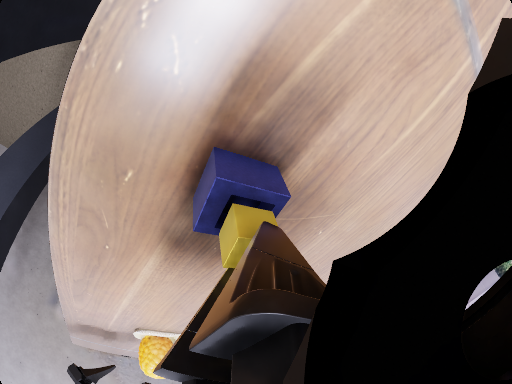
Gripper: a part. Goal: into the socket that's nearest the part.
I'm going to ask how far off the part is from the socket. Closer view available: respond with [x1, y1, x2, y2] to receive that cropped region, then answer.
[210, 170, 320, 280]
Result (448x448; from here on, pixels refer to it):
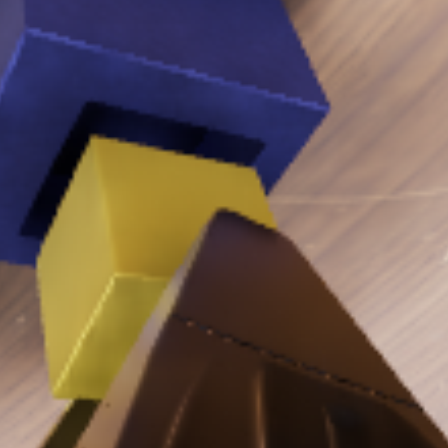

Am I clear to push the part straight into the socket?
Not yet. Tilt the part's rear end 4 deg away from the camera, pivoting on its leading end. Turn it 2 deg clockwise, as seen from its rear end. Then guide it straight in.

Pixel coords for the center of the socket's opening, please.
(139, 190)

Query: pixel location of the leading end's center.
(143, 215)

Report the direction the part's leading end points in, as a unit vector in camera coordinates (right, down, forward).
[-0.19, -0.59, 0.78]

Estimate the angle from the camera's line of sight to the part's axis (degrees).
46

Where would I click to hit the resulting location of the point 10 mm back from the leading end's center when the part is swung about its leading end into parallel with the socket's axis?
(155, 270)

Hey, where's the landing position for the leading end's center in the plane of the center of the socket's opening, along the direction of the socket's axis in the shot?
(138, 191)
